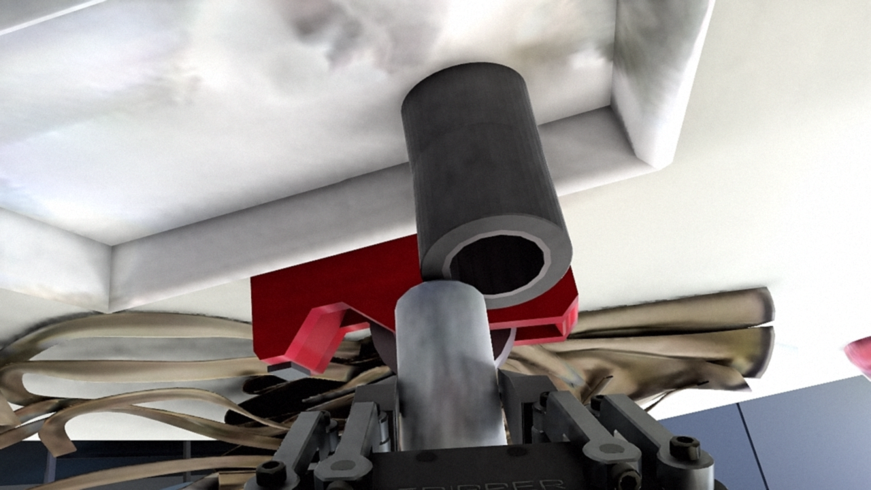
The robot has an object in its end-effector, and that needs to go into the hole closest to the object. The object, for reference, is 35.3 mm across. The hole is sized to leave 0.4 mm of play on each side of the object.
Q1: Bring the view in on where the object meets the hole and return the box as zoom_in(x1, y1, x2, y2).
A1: zoom_in(290, 110, 670, 490)
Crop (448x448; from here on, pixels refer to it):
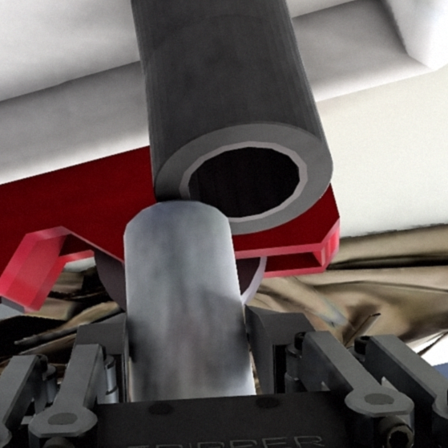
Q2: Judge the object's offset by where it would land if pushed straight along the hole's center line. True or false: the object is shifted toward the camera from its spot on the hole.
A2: False
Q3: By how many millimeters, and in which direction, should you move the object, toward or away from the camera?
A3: 14.9 mm toward the camera
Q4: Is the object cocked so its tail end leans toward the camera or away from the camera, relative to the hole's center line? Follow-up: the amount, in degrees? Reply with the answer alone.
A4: Away, 1.5°
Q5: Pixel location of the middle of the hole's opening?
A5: (243, 184)
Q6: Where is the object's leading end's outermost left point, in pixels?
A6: (126, 233)
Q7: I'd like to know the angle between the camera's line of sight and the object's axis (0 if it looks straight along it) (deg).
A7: 56.7°
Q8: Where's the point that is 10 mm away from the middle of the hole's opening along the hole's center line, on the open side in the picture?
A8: (248, 209)
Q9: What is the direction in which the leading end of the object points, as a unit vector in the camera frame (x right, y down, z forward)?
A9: [-0.08, -0.78, 0.62]
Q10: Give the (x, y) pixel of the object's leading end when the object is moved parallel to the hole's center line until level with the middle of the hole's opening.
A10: (175, 221)
